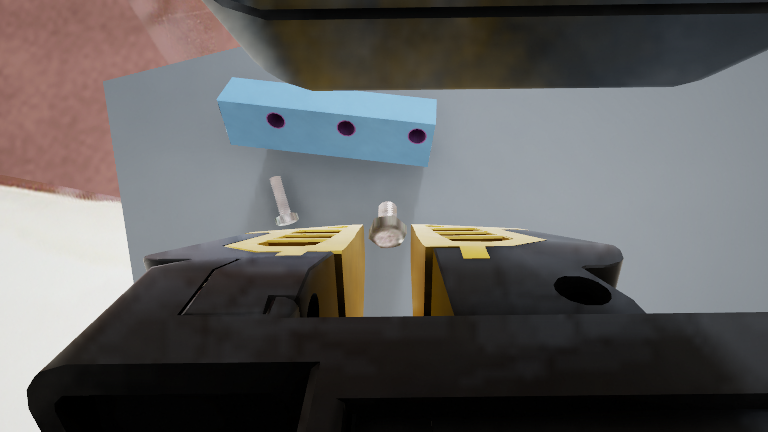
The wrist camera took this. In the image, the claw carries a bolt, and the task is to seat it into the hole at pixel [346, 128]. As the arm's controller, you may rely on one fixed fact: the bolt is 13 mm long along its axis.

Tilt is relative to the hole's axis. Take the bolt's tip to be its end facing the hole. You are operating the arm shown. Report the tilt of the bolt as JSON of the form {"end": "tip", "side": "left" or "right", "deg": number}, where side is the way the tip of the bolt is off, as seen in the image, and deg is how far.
{"end": "tip", "side": "left", "deg": 5}
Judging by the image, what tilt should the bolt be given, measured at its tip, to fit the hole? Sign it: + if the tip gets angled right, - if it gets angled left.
5°
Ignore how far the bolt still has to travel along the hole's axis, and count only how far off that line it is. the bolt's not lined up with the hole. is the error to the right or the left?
to the right
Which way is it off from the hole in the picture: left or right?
Right
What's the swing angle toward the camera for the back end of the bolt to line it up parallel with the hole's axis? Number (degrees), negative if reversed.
-6
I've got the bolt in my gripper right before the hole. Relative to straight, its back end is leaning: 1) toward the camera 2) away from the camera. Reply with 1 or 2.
1
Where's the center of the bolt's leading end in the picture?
[387, 208]
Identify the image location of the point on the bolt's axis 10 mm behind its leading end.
[387, 230]
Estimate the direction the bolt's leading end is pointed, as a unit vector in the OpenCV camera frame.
[0.01, -0.70, 0.72]
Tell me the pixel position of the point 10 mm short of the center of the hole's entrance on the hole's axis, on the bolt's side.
[341, 144]
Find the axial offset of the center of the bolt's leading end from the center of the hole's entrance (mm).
39 mm
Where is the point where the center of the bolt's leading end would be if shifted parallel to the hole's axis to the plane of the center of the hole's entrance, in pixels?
[397, 134]
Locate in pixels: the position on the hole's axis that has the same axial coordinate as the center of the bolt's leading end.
[325, 201]
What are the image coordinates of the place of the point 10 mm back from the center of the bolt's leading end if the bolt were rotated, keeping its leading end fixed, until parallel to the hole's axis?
[384, 232]
